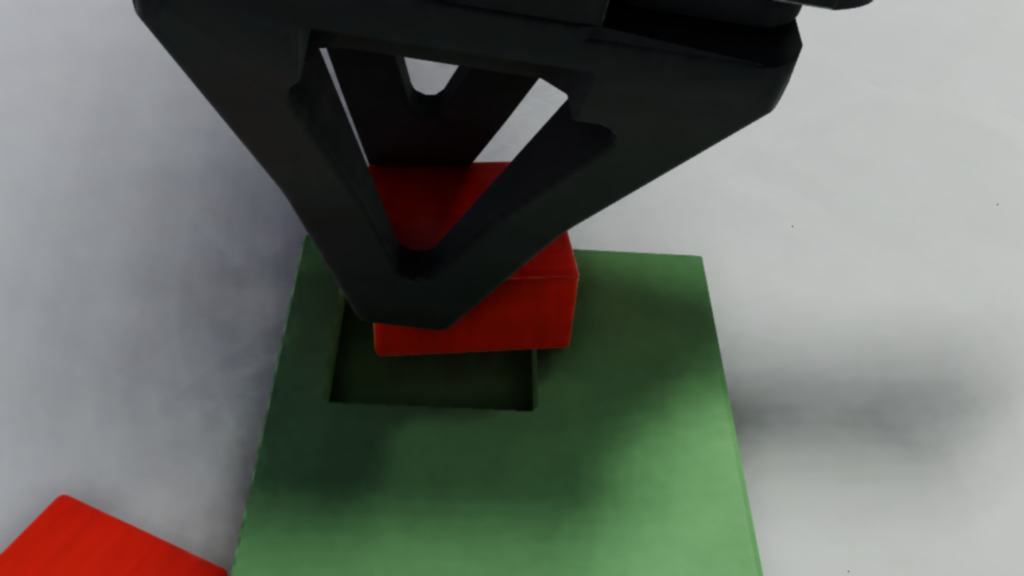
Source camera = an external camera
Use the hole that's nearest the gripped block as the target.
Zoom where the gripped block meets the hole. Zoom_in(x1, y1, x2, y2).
zoom_in(210, 20, 720, 530)
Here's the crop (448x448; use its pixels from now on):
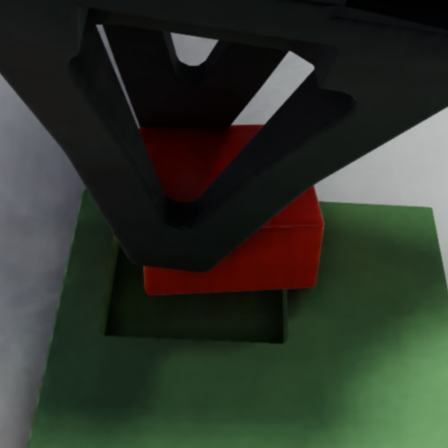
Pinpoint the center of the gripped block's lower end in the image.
[223, 236]
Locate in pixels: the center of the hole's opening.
[197, 273]
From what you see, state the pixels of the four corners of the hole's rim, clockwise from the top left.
[117, 211], [285, 220], [288, 343], [96, 335]
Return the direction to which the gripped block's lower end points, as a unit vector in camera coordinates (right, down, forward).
[-0.06, 0.75, 0.66]
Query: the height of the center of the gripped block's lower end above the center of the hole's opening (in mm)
4.1 mm
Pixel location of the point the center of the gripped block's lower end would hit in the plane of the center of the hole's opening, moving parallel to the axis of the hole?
[222, 251]
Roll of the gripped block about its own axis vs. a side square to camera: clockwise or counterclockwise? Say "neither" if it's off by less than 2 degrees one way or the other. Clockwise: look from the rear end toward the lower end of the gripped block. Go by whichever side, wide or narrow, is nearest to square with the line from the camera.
counterclockwise
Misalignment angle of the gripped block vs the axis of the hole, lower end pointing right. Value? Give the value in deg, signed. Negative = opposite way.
0
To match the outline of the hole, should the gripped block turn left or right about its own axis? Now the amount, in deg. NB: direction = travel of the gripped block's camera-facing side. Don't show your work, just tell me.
left, 8 degrees
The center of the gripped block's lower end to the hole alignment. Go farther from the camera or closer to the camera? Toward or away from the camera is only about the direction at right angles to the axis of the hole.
closer
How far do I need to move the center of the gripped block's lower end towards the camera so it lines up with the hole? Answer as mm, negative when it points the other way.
6.5
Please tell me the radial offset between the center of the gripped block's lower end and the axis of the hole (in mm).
8.0 mm
